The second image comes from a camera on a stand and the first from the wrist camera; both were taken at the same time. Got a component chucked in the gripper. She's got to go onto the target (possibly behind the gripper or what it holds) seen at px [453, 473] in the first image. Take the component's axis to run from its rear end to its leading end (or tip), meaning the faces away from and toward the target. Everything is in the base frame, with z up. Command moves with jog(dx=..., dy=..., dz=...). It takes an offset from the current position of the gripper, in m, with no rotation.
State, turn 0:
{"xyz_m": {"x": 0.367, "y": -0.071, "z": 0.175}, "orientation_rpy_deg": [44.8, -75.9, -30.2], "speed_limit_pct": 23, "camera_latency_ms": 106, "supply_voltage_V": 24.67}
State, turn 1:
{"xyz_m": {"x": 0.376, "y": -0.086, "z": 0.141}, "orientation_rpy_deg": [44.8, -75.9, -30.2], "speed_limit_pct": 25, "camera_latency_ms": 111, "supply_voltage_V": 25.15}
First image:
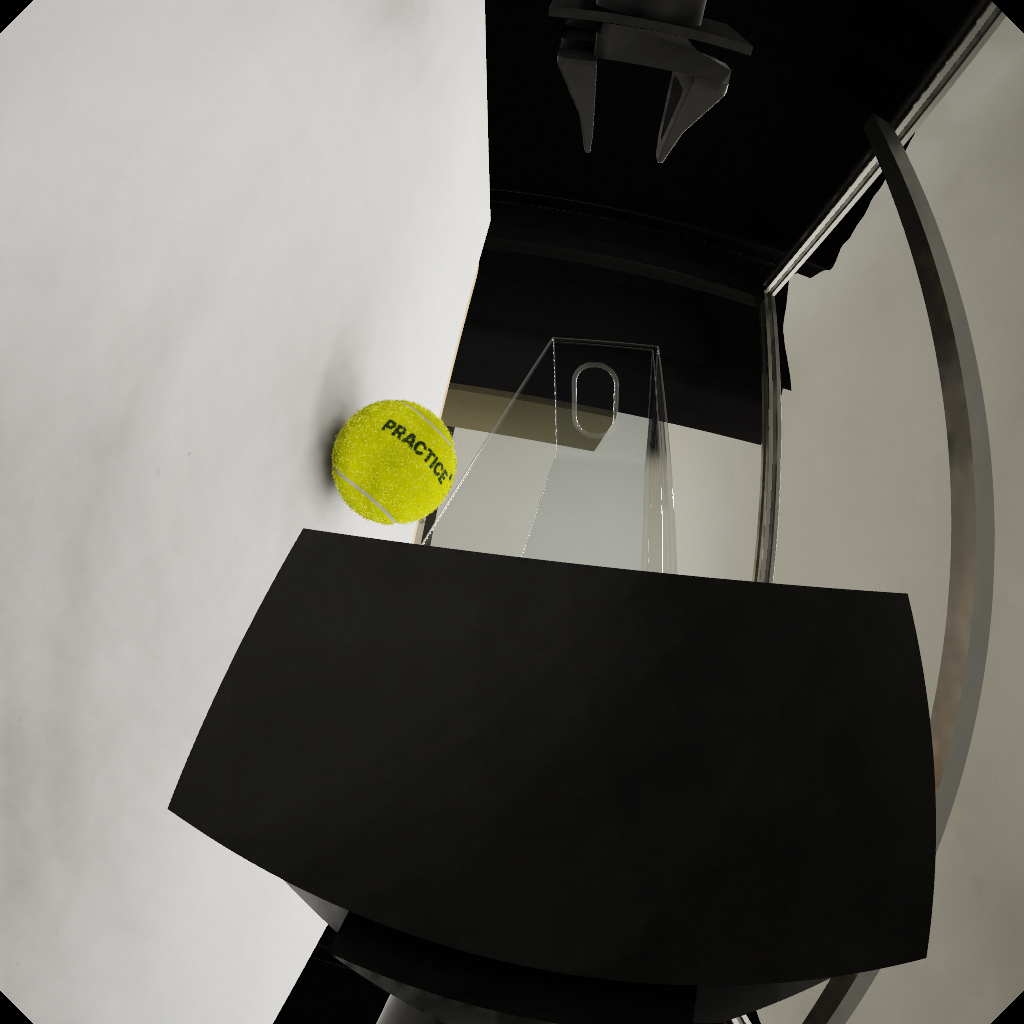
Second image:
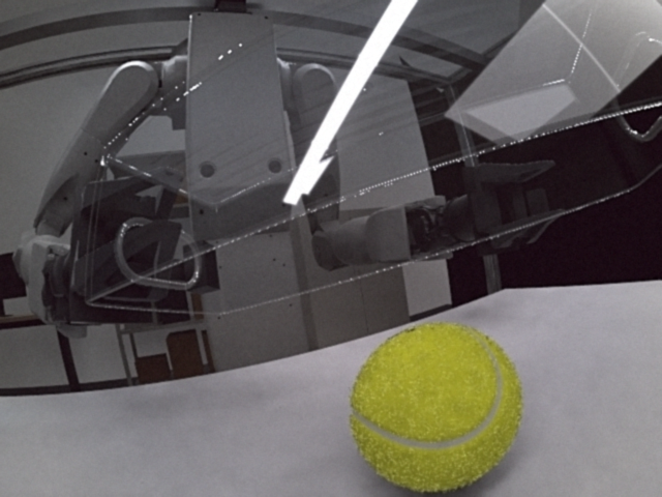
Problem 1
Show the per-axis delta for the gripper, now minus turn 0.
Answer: {"x": 0.009, "y": -0.015, "z": -0.034}
